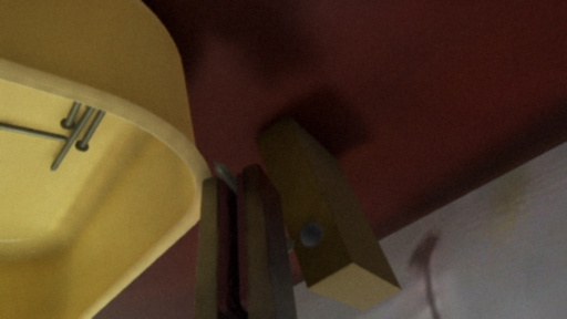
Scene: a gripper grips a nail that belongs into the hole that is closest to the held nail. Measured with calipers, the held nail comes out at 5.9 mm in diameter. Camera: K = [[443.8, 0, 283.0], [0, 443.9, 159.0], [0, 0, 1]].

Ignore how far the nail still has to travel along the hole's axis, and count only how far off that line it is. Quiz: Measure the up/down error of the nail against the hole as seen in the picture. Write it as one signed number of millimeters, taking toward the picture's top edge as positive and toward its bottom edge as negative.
-7.9 mm
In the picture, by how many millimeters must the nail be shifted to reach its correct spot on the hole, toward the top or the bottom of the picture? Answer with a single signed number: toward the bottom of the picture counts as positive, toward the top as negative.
-7.9 mm
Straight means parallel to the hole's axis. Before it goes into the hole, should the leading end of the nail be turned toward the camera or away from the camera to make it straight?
toward
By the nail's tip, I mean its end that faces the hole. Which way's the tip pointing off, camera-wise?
Away from the camera.
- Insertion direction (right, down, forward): [0.54, 0.41, 0.74]
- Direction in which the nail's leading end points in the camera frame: [0.34, 0.53, 0.77]
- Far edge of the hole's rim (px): [302, 230]
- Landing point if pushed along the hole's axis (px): [304, 253]
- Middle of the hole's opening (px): [310, 234]
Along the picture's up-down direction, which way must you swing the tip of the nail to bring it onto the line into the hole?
Upward
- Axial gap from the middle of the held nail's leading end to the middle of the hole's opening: 12.6 mm
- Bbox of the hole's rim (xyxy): [300, 223, 321, 246]
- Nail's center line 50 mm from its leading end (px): [228, 178]
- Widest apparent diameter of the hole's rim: 23 px
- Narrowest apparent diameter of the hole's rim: 19 px
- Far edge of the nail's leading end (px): [281, 241]
